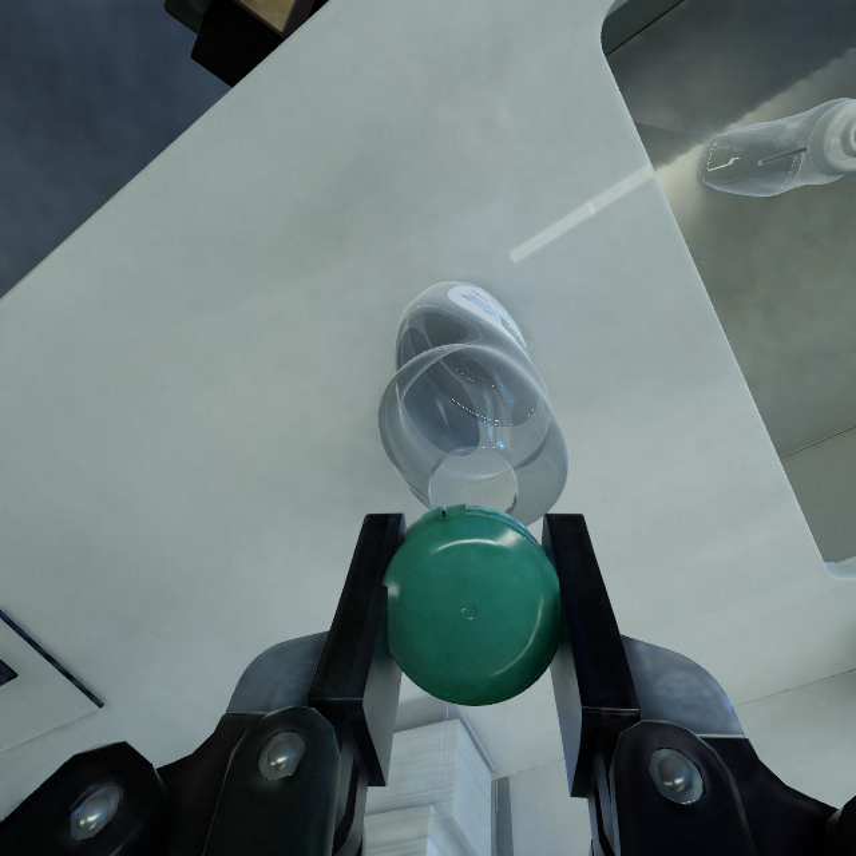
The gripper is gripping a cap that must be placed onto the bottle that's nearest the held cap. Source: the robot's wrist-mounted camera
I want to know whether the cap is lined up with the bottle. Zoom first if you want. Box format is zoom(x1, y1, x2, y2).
zoom(260, 360, 700, 800)
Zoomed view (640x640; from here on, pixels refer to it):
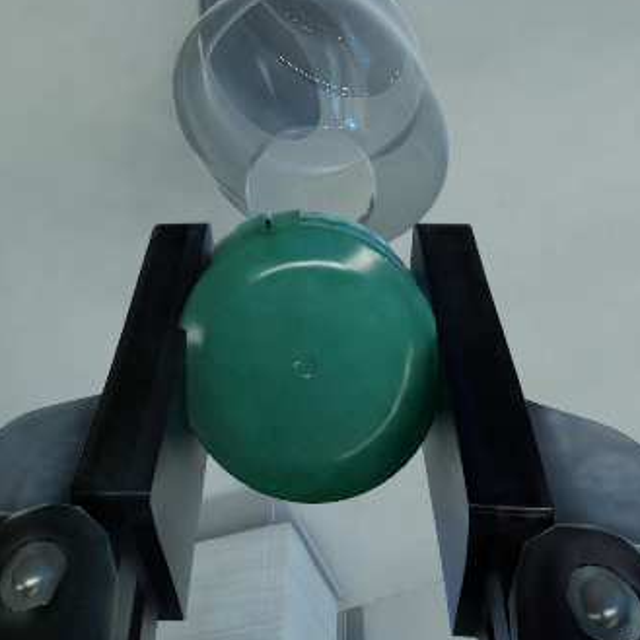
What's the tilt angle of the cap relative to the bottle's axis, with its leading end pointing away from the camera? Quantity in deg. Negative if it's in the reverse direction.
28
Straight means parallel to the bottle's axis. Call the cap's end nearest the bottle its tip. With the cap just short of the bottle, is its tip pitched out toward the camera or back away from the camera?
Back away from the camera
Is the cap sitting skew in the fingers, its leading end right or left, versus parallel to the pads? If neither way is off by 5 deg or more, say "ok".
ok
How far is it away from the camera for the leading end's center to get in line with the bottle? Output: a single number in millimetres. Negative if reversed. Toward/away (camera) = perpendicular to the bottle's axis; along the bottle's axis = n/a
-0.1
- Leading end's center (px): (309, 323)
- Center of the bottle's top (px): (310, 182)
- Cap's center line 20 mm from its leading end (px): (306, 361)
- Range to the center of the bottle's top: 13.1 cm
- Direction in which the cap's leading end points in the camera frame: [0.11, 0.11, 0.99]
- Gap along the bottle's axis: 38.8 mm
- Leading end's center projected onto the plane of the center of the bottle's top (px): (311, 183)
